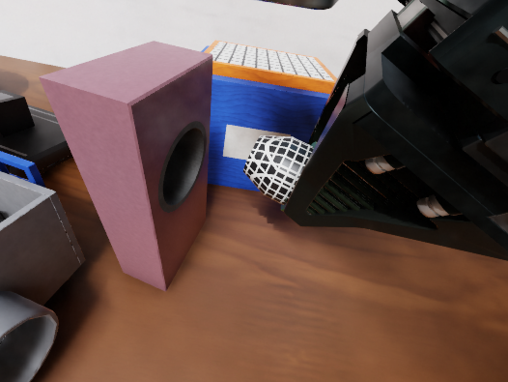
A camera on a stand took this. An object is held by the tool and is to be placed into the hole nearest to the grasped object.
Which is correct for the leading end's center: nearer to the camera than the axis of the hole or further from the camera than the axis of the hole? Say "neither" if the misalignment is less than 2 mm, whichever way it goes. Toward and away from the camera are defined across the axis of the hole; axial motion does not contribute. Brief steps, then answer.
Leading end at (252,153), hole at (186,166)
Gap along the axis ≈ 30.3 mm
Pushed straight in, it lands at (206,139)
Its miss has a component of 11.2 px further from the camera
Scale that way ≈ 0.6 px/mm
Offset = 11.2 / 0.6 = 18.7 mm
=> further
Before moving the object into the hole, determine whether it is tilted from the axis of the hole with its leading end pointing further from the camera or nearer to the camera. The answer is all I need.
nearer
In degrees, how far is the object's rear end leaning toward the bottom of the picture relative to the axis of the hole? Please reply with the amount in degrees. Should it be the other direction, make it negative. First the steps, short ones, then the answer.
Leading end at (252,153)
30 mm back along its center line: (297,175)
If it were straight, that would be at (300,168)
The difference has a component of 7.6 px toward the bottom of the picture
At about 1.69 px/mm, that's 7.6 / 1.69 = 4.5 mm
Its rear end leans asin(4.5 / 30) = 9° that way, so its leading end points toward the top of the picture
=> 9
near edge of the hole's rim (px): (167,164)
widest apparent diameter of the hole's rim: 82 px
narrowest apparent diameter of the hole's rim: 31 px
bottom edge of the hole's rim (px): (173,205)
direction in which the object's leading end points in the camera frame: [-0.89, -0.44, 0.13]
